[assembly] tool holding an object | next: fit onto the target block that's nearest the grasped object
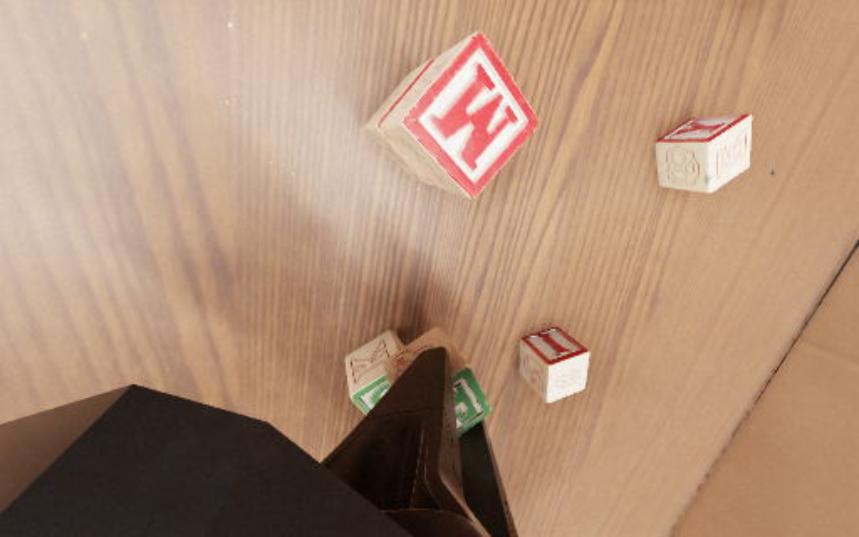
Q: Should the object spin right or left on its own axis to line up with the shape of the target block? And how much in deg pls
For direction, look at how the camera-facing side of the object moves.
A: 0 deg
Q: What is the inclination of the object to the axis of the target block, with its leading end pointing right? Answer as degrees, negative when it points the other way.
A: -3
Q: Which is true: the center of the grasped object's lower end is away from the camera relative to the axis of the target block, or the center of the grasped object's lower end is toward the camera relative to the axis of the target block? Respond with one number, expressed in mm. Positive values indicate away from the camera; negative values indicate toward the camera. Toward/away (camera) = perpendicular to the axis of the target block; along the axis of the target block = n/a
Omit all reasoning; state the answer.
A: -13.3
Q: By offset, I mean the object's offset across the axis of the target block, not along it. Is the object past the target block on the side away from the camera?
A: No
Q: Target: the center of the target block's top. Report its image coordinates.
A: (392, 398)
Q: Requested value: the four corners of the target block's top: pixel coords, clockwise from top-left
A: (348, 397), (405, 361), (432, 399), (380, 433)
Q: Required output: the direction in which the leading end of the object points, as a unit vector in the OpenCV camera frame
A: [-0.36, -0.33, 0.87]
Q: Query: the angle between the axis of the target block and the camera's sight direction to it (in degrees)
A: 46
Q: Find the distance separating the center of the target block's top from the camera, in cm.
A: 16.2 cm
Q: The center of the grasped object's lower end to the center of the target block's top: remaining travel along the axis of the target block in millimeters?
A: 2.3 mm
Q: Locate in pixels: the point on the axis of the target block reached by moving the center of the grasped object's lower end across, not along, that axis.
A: (393, 402)
